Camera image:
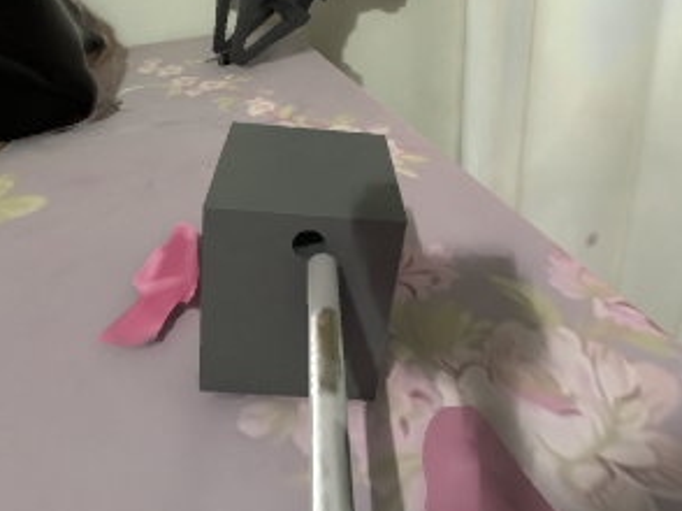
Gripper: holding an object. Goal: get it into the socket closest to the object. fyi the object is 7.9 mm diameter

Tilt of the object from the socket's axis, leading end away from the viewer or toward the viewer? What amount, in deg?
Toward, 4 deg
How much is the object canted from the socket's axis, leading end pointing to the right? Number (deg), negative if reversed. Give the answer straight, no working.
-1
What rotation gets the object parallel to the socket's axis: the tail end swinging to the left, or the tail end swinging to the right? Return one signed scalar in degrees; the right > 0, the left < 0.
-1
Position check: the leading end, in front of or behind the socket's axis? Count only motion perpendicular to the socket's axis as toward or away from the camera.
Behind
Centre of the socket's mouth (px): (309, 244)
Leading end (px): (322, 264)
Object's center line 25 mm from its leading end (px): (325, 337)
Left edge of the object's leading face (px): (307, 264)
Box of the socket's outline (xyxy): [292, 230, 326, 258]
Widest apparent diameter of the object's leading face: 29 px
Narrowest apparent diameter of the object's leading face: 22 px
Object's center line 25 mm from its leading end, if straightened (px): (323, 332)
